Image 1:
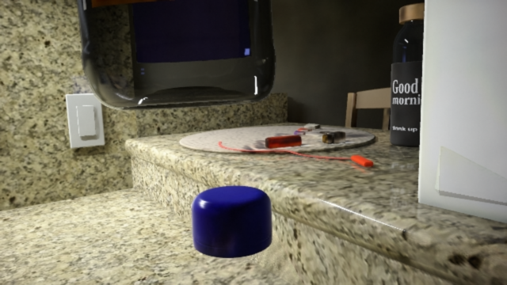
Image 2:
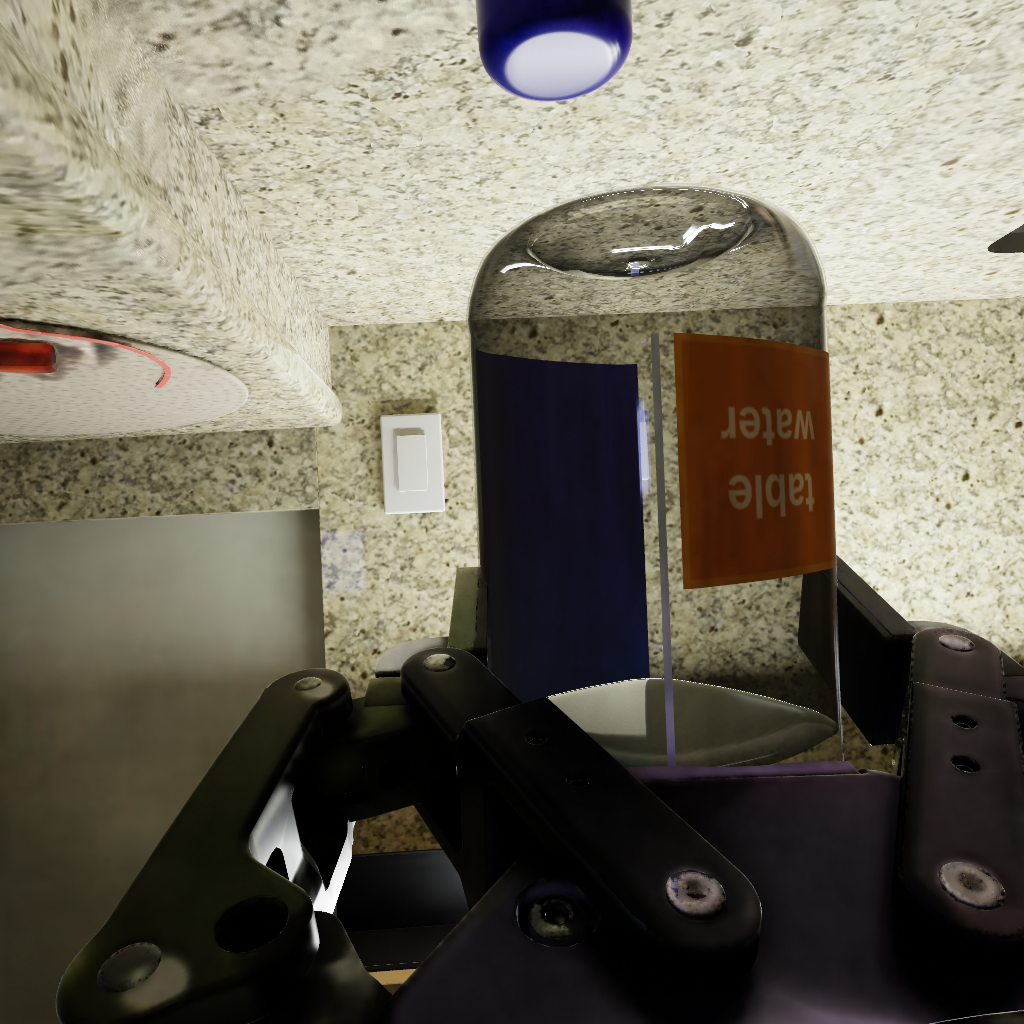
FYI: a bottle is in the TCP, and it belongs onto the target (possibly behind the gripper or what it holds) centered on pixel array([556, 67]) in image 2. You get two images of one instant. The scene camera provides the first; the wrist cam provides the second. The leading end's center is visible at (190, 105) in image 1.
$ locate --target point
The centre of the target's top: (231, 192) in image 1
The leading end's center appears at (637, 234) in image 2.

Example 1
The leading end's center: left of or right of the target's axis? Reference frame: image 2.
right
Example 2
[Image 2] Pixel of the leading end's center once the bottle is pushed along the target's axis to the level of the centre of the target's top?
(627, 70)
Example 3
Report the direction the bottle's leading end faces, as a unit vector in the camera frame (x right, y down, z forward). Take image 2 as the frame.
[-0.04, -1.00, -0.02]
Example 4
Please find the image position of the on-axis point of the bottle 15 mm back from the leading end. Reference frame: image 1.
(187, 63)
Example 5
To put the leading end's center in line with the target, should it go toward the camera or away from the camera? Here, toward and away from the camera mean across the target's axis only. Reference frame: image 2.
toward
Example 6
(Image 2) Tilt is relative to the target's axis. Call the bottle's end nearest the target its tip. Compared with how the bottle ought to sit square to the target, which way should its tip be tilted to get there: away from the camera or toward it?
Away from the camera
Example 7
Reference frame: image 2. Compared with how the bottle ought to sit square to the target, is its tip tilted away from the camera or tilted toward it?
Toward it
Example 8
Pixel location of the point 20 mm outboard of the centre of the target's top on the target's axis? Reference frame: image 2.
(562, 165)
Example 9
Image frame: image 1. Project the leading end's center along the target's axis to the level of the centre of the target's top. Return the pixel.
(195, 198)
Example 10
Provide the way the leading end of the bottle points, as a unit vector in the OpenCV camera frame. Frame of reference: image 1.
[0.06, 1.00, 0.07]
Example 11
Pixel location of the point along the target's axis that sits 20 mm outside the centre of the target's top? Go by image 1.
(229, 141)
